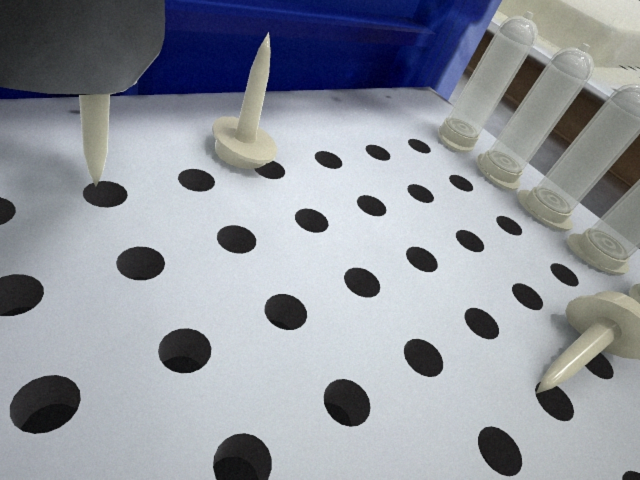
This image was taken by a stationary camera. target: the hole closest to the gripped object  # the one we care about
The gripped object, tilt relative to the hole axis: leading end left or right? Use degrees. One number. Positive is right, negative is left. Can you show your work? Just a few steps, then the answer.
Leading end at [96, 187]
20 mm back along its center line: [94, 117]
If it were straight, that would be at [93, 116]
The difference has a component of 1.6 px right
At about 5.14 px/mm, that's 1.6 / 5.14 = 0.3 mm
Its tail end leans asin(0.3 / 20) = 1° that way, so its leading end points left
=> -1
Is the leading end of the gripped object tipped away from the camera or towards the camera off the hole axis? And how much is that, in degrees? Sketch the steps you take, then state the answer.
If it were straight, the gripped object would be seen about 50° from end-on
It's seen about 49° from end-on
Its tail end leans 50 - 49 = 1° towards the camera, so its leading end points away from the camera
=> away, 1 deg
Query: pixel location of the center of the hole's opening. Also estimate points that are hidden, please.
[105, 193]
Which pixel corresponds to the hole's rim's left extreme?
[82, 193]
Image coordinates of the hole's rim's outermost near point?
[106, 207]
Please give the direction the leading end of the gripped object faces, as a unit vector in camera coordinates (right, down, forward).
[-0.32, 0.68, 0.66]
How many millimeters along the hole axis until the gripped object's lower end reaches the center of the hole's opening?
1.7 mm
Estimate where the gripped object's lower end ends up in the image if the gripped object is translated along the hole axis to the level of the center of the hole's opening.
[96, 192]
